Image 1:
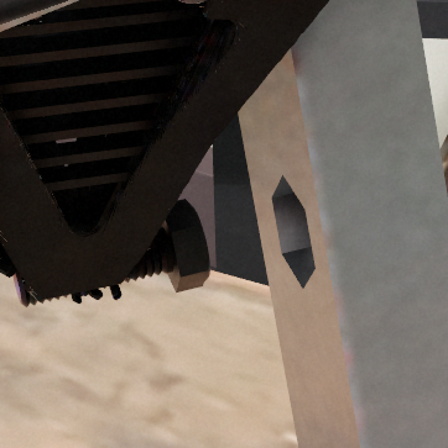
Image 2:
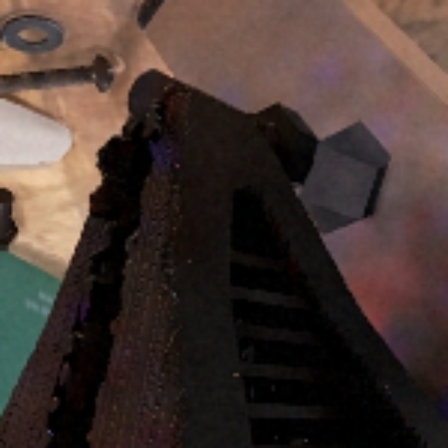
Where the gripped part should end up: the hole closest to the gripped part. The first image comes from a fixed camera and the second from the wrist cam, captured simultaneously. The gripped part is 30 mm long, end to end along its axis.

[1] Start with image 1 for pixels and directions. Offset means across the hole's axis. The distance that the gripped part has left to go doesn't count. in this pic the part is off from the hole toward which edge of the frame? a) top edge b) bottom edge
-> a
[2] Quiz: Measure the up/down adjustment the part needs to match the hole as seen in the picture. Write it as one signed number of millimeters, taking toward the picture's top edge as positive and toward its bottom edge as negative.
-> -2 mm
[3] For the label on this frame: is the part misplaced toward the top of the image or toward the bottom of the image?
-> Top
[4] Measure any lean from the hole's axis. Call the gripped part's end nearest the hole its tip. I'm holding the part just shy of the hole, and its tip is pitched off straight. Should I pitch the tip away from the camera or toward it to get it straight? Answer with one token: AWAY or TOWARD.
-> AWAY
